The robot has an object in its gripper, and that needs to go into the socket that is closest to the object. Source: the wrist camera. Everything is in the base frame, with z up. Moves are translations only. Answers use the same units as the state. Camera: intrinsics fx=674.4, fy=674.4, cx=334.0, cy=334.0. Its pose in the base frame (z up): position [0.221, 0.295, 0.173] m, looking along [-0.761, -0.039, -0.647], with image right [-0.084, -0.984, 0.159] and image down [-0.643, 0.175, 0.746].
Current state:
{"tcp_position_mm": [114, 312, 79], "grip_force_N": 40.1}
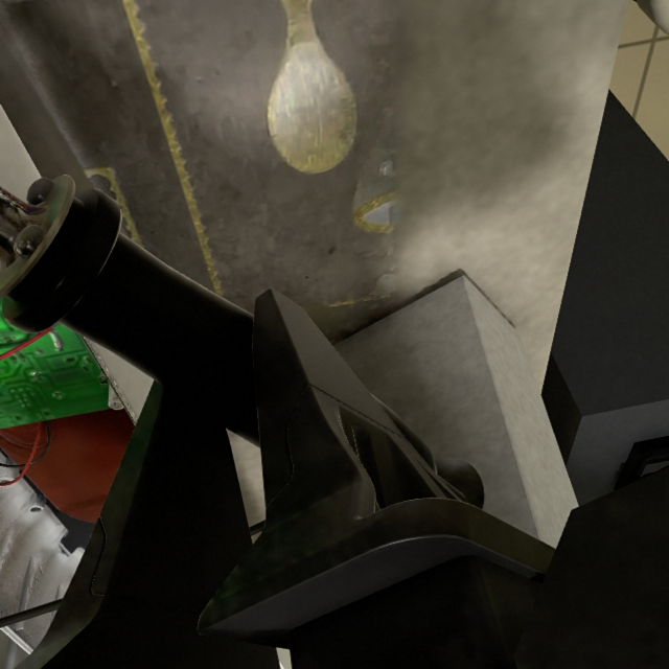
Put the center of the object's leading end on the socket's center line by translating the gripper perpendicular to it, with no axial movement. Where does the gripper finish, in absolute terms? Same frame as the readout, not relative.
[109, 320, 67]
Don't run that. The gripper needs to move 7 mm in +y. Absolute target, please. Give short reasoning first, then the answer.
Now at [114, 312, 79]
Move by [0, 7, 0]
x: 114 + 0 = 114
y: 312 + 7 = 319
z: 79 + 0 = 79
Answer: [114, 319, 79]
